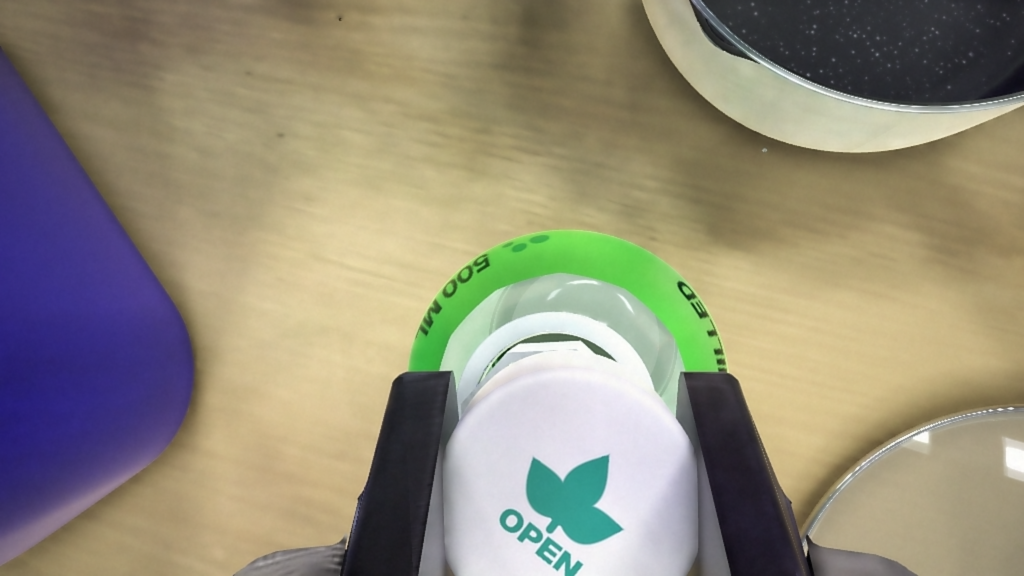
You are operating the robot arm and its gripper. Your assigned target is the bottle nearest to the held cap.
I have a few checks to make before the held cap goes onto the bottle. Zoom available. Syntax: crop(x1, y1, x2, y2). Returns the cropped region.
crop(330, 136, 770, 576)
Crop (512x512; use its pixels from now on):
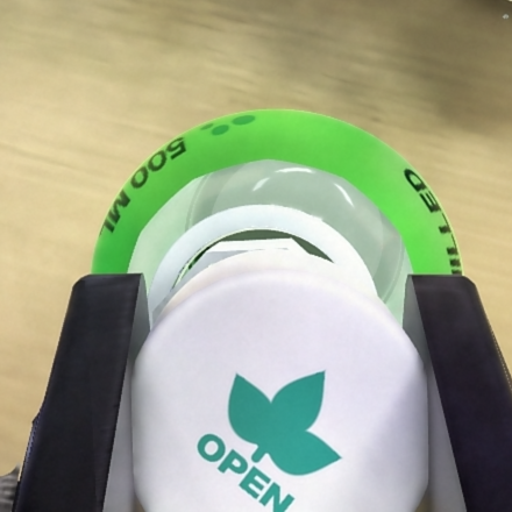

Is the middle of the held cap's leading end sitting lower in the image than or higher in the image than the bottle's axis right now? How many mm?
3.0 mm lower

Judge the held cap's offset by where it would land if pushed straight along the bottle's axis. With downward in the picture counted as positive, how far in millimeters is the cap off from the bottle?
+3.0 mm

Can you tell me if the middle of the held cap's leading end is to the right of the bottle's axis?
Yes

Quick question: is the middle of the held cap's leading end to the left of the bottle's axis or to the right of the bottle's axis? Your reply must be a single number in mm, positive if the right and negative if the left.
+2.8

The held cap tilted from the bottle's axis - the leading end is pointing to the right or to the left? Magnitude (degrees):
3° left
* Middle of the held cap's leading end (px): [274, 381]
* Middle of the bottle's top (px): [252, 348]
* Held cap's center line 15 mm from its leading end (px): [276, 412]
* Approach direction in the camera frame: [0.11, 0.00, 0.99]
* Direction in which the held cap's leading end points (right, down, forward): [0.05, 0.00, 1.00]

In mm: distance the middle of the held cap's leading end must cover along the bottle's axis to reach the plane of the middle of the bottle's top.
Can't tell exactly from nearly end-on: probably 0 to 7 mm. A look from the side would settle it.
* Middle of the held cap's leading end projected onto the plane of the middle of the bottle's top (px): [276, 374]
